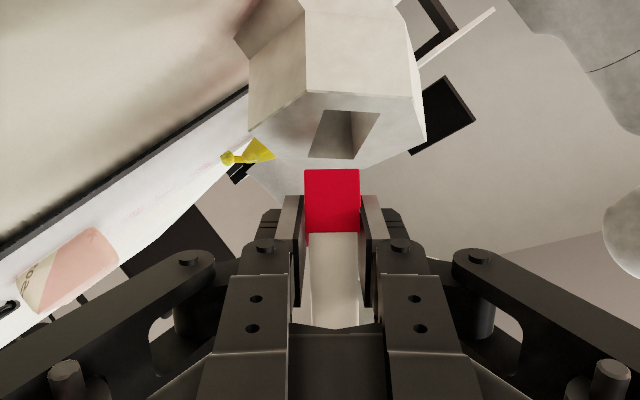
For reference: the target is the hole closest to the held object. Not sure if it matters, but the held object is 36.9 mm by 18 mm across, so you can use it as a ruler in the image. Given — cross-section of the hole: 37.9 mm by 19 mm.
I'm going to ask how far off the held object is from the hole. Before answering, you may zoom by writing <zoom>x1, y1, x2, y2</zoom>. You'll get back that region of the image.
<zoom>150, 90, 460, 400</zoom>
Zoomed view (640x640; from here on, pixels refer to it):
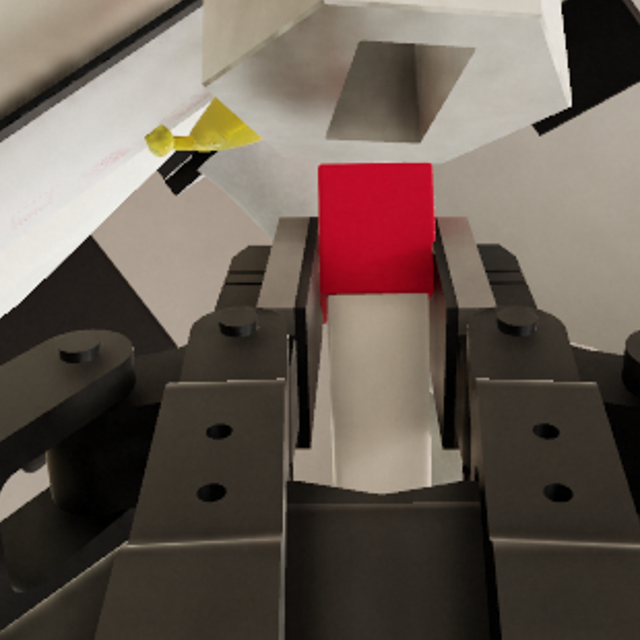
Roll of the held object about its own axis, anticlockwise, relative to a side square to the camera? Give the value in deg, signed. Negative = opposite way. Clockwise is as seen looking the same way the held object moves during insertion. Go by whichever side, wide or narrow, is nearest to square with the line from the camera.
-3
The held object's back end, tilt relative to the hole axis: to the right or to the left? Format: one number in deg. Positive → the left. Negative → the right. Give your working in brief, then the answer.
Leading end at (369, 192)
50 mm back along its center line: (377, 488)
If it were straight, that would be at (380, 488)
The difference has a component of 3.3 px to the left
At about 6.23 px/mm, that's 3.3 / 6.23 = 0.5 mm
Its back end leans asin(0.5 / 50) = 1° that way, so its leading end points to the right
Final answer: +1
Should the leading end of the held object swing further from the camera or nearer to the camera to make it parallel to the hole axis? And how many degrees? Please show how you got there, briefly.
If it were straight, the held object would be seen about 69° from end-on
It's seen about 75° from end-on
Its back end leans 75 - 69 = 6° further from the camera, so its leading end points nearer to the camera
Final answer: Further, 6 degrees
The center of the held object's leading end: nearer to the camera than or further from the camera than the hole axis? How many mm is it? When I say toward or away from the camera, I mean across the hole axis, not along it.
Further, 3.9 mm
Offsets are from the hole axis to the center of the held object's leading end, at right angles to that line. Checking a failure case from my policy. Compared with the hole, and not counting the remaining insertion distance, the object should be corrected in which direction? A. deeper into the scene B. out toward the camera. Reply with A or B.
B
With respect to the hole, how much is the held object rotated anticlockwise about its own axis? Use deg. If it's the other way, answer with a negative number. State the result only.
+8
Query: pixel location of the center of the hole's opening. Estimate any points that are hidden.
(393, 97)
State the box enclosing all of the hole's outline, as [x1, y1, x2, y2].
[324, 40, 477, 143]
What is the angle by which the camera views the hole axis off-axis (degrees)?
64 degrees
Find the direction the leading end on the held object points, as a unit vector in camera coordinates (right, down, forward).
[-0.02, -0.97, 0.22]
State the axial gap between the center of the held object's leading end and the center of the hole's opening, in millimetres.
16.1 mm
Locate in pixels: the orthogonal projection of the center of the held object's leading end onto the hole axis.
(397, 182)
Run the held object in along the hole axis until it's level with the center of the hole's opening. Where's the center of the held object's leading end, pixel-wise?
(366, 109)
